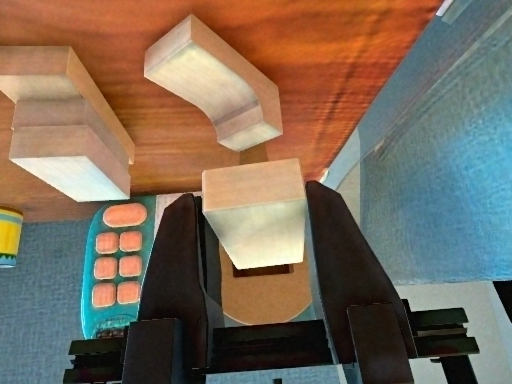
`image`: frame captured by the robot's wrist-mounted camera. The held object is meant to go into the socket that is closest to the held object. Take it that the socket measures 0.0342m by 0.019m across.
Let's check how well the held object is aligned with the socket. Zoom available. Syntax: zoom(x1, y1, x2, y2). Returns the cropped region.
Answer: zoom(200, 170, 350, 320)
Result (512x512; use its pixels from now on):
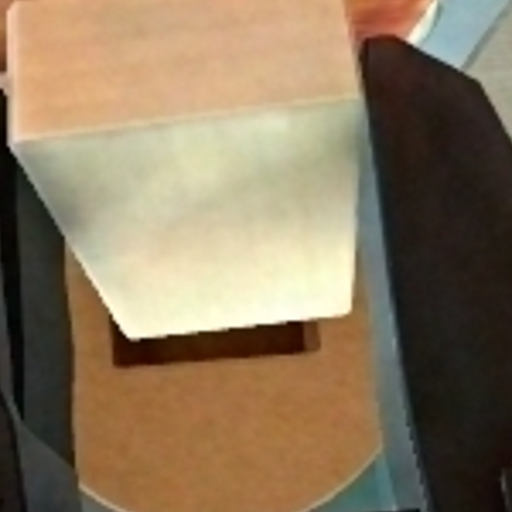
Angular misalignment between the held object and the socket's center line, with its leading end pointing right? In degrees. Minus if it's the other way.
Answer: +10
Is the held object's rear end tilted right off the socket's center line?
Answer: no
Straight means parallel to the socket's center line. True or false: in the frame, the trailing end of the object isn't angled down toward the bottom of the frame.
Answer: True
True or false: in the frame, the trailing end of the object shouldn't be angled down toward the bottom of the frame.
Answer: False
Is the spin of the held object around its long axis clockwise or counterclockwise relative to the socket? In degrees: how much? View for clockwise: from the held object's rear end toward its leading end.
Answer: counterclockwise, 1 deg
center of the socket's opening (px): (212, 300)
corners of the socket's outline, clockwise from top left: (105, 250), (308, 236), (321, 352), (112, 368)
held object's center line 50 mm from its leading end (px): (192, 106)
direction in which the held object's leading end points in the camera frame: [0.11, 0.48, 0.87]
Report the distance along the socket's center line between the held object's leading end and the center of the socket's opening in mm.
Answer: Can't tell exactly from nearly end-on: probably 20 to 39 mm. A side view would settle it.
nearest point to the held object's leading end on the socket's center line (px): (232, 274)
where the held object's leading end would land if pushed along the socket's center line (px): (212, 301)
